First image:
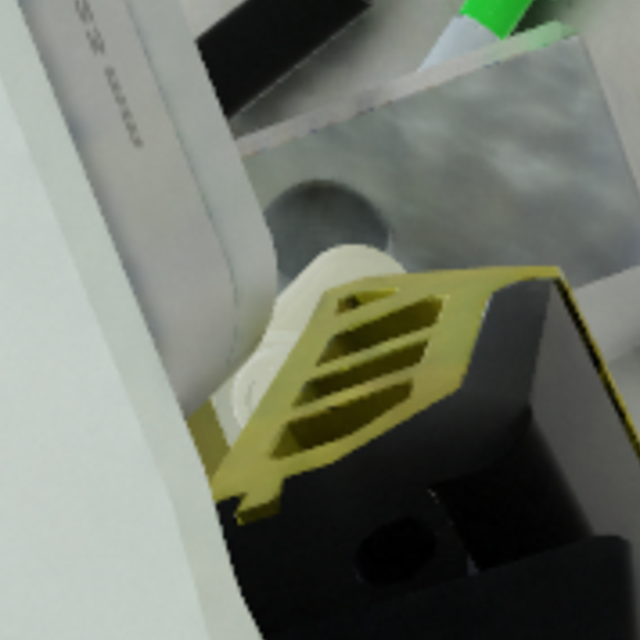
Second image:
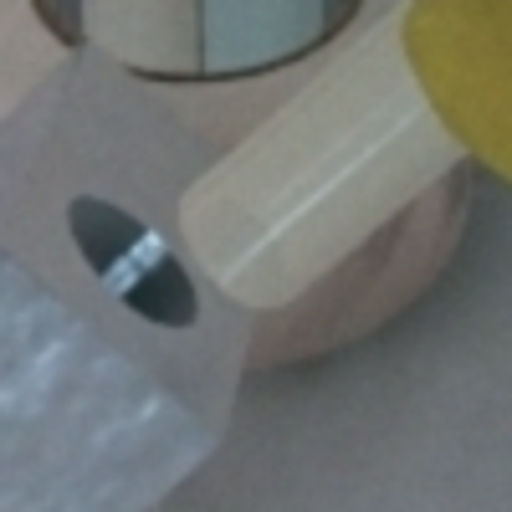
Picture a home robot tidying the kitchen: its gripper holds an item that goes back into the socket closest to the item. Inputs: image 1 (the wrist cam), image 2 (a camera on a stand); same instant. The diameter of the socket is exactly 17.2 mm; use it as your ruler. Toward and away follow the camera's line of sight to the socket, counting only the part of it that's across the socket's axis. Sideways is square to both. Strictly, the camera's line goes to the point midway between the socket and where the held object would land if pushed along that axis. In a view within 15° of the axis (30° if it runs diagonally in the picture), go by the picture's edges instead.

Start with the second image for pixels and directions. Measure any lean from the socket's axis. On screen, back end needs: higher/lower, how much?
Higher, 2°
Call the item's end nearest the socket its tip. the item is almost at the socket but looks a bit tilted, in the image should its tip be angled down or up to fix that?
its tip should be angled down.
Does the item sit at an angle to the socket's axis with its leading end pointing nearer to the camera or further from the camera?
further
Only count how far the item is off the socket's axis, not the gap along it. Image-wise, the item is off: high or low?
Low
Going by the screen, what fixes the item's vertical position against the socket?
Bring it higher
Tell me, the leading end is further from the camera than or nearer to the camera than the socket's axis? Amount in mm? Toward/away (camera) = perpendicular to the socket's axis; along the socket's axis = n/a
further, 3.4 mm
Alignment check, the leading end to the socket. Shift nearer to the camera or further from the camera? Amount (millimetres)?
nearer, 3.4 mm
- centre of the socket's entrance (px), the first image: [321, 251]
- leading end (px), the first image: [357, 308]
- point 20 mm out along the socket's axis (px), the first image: [319, 278]
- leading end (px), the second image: [237, 247]
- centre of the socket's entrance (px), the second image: [133, 262]
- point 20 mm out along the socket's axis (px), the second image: [272, 131]
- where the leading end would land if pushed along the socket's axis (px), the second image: [185, 295]
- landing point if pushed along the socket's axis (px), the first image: [356, 297]
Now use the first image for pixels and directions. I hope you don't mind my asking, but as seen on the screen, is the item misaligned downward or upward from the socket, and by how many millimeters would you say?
Downward, 5.5 mm
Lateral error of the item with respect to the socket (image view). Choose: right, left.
Right
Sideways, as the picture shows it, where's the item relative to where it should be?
Too far right
